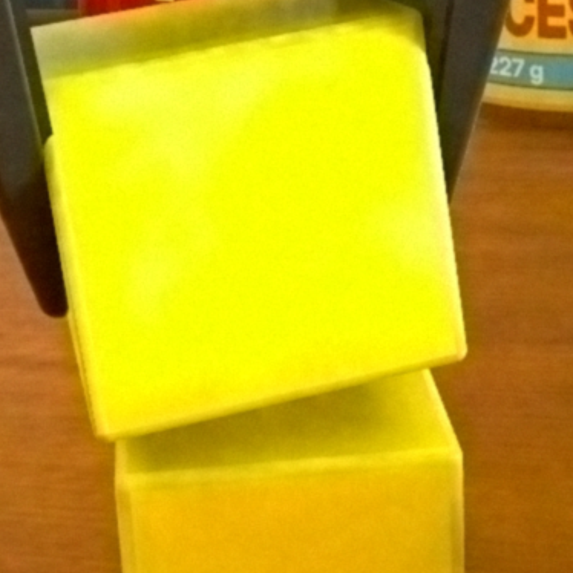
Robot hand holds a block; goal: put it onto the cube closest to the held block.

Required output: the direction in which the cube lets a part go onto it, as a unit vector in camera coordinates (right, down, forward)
[0.05, 0.96, 0.27]
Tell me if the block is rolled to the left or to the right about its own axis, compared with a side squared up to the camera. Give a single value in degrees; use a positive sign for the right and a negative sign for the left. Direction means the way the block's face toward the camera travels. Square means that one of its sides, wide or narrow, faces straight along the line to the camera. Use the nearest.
8
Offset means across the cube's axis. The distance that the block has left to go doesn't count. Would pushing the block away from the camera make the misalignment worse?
No
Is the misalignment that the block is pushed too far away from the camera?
No
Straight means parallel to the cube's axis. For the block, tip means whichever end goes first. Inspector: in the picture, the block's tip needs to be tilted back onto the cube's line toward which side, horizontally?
Left
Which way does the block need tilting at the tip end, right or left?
Left
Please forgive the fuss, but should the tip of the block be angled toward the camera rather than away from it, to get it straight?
No
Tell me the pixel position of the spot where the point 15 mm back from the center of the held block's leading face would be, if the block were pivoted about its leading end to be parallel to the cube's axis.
[243, 184]
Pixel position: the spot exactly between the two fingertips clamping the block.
[218, 233]
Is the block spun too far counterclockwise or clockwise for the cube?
Counterclockwise
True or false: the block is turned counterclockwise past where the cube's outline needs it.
True
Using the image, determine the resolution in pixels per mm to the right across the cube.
11.0
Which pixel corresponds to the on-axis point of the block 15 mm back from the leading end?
[226, 181]
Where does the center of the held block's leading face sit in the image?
[252, 344]
